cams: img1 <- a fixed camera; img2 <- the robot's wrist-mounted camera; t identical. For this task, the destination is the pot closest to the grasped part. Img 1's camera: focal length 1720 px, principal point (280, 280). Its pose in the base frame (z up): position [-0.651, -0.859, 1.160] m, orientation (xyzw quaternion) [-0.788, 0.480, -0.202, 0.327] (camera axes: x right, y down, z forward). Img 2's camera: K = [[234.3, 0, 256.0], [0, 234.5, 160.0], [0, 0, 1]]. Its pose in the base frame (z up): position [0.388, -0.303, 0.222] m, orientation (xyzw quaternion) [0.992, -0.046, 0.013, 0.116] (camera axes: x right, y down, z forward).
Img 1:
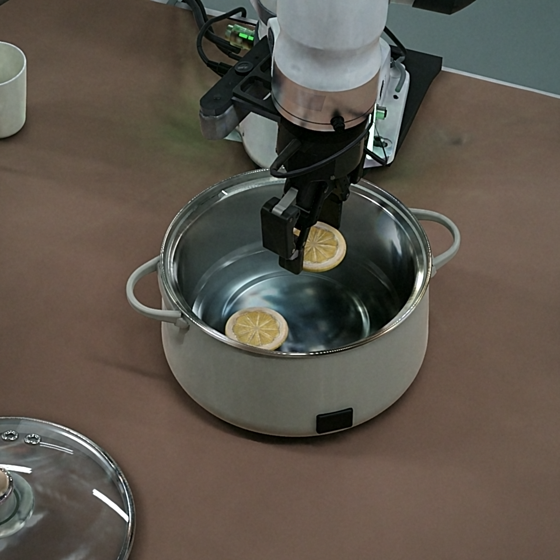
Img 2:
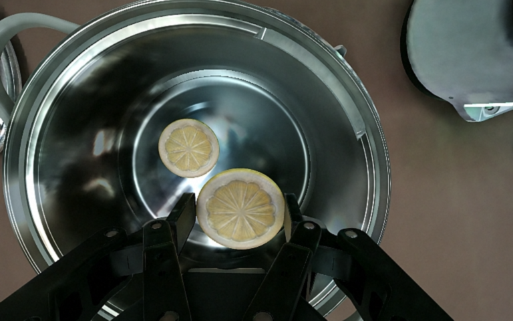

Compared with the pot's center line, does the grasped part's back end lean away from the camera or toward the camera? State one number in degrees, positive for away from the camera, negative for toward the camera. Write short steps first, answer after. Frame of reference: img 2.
Leading end at (241, 209)
10 mm back along its center line: (240, 216)
If it were straight, that would be at (240, 215)
The difference has a component of 1.4 px away from the camera
At about 1.43 px/mm, that's 1.4 / 1.43 = 1.0 mm
Its back end leans asin(1.0 / 10) = 6° that way, so its leading end points toward the camera
Answer: +6

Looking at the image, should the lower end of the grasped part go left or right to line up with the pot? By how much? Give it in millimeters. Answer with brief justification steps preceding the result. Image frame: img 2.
Leading end at (241, 209), pot at (207, 202)
Gap along the axis ≈ 3.1 mm
Pushed straight in, it lands at (241, 207)
Its miss has a component of 34.3 px right
Scale that way ≈ 1.44 px/mm
Offset = 34.3 / 1.44 = 23.8 mm
Answer: 23.8 mm left
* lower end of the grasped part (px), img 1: (312, 247)
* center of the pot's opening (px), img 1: (295, 264)
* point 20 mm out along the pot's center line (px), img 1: (296, 248)
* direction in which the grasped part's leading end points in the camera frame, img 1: [-0.06, 0.65, 0.75]
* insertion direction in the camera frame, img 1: [0.00, 0.71, 0.70]
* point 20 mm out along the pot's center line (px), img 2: (201, 216)
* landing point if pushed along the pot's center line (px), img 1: (312, 250)
